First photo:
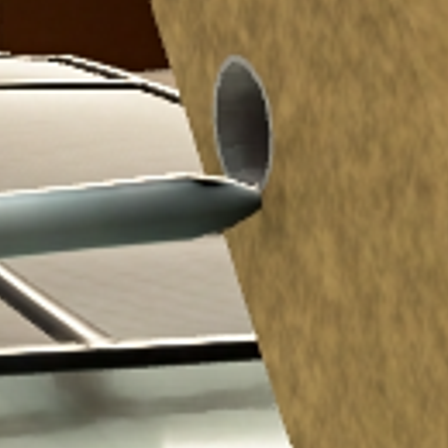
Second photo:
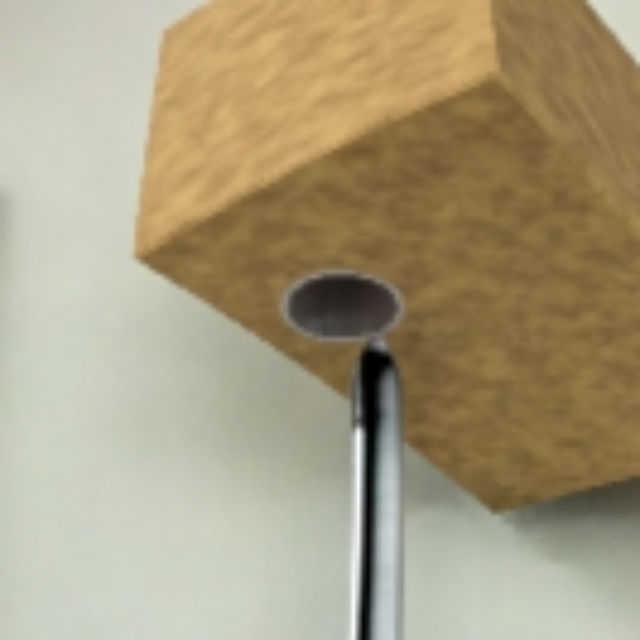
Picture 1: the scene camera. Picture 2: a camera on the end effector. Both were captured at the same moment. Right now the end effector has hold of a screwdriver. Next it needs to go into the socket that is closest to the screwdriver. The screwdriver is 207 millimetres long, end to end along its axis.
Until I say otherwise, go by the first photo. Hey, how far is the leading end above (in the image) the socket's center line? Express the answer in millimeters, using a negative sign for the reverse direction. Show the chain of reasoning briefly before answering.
Leading end at (259, 200), socket at (242, 126)
Gap along the axis ≈ 0.2 mm
Pushed straight in, it lands at (262, 199)
Its miss has a component of 74.8 px down in the image
Scale that way ≈ 12.38 px/mm
Offset = 74.8 / 12.38 = 6.0 mm
=> -6.0
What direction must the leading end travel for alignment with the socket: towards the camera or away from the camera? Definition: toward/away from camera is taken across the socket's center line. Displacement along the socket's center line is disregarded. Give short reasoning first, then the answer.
The first photo: leading end at (259, 200), socket at (242, 126)
The second photo: leading end at (376, 341), socket at (342, 307)
Let g be the gap along the axis, d the offset away from the first photo's camera, and s the offset downward in the first photo
s ≈ 6.0 mm
In the first photo it looks -0.8 mm out along the axis: 0.92 g + 0.39 d - 0.01 s = -0.8
In the second photo it looks 3.4 mm across the axis (right is positive): -0.99 d + 0.17 s = 3.4
Solving: g = 0.2 mm, d = -2.4 mm
=> Away
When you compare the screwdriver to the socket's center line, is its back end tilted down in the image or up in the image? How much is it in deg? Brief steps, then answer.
Leading end at (259, 200)
10 mm back along its center line: (140, 211)
If it were straight, that would be at (141, 212)
The difference has a component of 1.5 px up in the image
At about 12.75 px/mm, that's 1.5 / 12.75 = 0.1 mm
Its back end leans asin(0.1 / 10) = 1° that way, so its leading end points down in the image
=> Up, 1°
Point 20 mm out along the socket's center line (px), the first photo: (1, 148)
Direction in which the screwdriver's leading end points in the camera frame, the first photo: [0.86, -0.10, 0.51]
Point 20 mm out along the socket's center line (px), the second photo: (343, 446)
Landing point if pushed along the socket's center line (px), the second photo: (376, 340)
